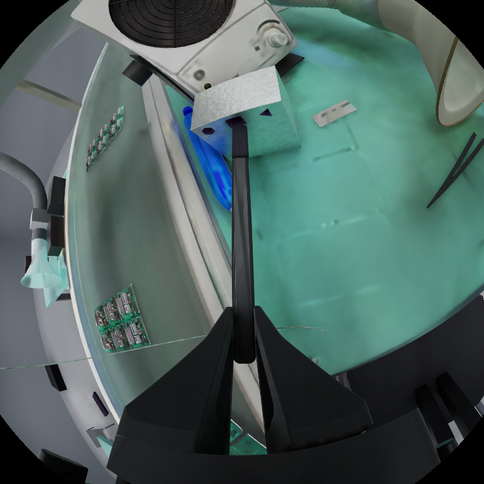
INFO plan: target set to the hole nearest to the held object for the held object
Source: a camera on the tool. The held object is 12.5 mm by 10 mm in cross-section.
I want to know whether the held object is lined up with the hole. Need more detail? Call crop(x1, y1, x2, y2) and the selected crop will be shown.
crop(190, 100, 290, 200)
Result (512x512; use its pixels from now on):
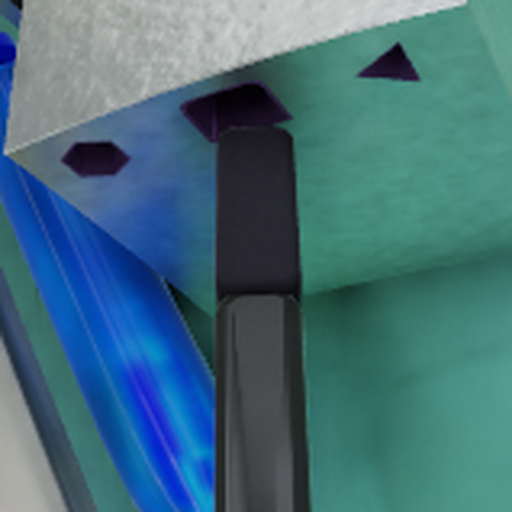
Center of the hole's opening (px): (234, 111)
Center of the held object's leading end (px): (255, 145)
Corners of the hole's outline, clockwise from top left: (180, 105), (257, 80), (287, 118), (213, 140)
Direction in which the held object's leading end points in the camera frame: [-0.02, -0.94, 0.33]
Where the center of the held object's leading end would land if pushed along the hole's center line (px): (255, 129)

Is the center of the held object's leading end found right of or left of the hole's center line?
Right

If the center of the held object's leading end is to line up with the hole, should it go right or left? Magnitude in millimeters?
Left, 3.4 mm

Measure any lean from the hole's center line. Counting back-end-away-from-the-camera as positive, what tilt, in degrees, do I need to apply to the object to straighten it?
14 degrees

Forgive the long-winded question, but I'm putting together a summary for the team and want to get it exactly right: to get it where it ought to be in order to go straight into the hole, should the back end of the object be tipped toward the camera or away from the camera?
Away

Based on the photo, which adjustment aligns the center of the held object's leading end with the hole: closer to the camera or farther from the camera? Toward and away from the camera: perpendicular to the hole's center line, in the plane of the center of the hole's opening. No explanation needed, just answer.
Closer

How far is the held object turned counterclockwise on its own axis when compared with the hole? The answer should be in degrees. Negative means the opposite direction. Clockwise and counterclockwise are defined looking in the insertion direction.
-25

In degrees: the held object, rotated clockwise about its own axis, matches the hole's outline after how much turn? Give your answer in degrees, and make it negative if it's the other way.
-25
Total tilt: 14 degrees
